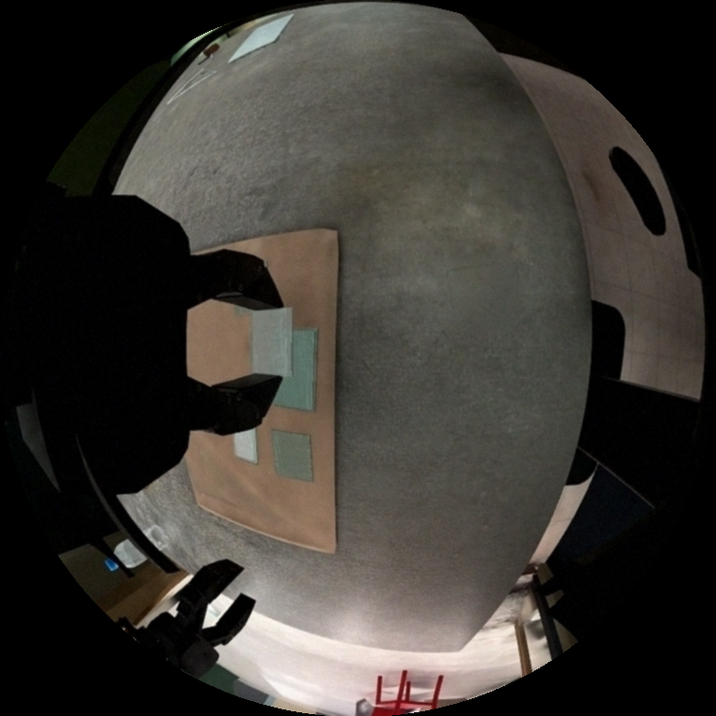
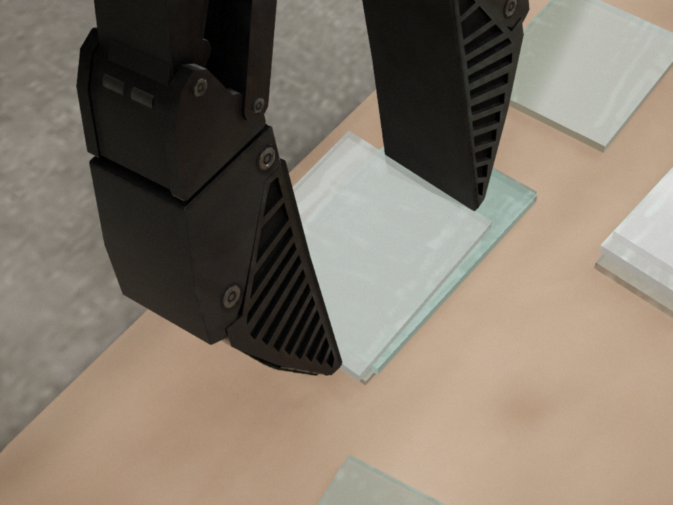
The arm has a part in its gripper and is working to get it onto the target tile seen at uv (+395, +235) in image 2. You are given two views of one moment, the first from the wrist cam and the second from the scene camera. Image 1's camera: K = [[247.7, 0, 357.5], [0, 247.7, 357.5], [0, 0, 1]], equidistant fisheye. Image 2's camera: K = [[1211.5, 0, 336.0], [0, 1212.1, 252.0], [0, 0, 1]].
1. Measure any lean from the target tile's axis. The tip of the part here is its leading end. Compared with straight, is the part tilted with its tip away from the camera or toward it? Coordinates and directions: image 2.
It's tilted with its tip away from the camera.
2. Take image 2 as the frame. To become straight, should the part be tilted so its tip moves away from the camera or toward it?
It should be tilted so its tip moves toward the camera.
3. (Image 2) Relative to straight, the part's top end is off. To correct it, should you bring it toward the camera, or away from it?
away
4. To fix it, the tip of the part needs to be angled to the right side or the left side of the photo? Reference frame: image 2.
It needs to be angled to the right side.
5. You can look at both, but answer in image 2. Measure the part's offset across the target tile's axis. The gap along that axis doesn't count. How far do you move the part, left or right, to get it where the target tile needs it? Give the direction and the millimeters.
10.7 mm right
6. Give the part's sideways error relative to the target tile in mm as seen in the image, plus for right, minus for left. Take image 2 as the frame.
-10.7 mm
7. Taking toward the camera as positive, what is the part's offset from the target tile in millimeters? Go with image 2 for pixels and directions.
23.6 mm
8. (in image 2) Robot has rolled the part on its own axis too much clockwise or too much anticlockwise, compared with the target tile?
anticlockwise
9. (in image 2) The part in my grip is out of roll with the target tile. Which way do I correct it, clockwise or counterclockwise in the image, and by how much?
Clockwise, by 2°.
